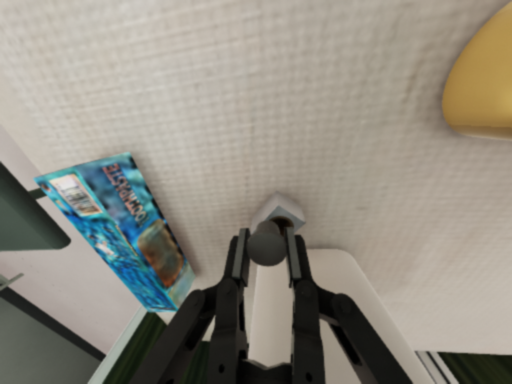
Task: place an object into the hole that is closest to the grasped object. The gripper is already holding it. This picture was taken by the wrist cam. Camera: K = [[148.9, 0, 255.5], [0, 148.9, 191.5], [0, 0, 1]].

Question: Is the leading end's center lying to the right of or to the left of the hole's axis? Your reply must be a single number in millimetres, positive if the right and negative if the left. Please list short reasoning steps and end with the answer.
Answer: Leading end at [267, 230], hole at [279, 227]
Gap along the axis ≈ 15.8 mm
Pushed straight in, it lands at [267, 219]
Its miss has a component of 11.8 px to the left
Scale that way ≈ 0.99 px/mm
Offset = 11.8 / 0.99 = 11.9 mm
=> -11.9
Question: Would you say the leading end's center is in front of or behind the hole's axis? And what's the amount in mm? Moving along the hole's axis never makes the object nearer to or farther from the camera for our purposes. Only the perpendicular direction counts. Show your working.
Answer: Leading end at [267, 230], hole at [279, 227]
Gap along the axis ≈ 15.8 mm
Pushed straight in, it lands at [267, 219]
Its miss has a component of 8.3 px toward the viewer
Scale that way ≈ 0.78 px/mm
Offset = 8.3 / 0.78 = 10.6 mm
=> 10.6 mm in front
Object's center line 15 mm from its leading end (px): [267, 240]
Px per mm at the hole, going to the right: 1.0
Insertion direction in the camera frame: [0.07, -0.46, 0.89]
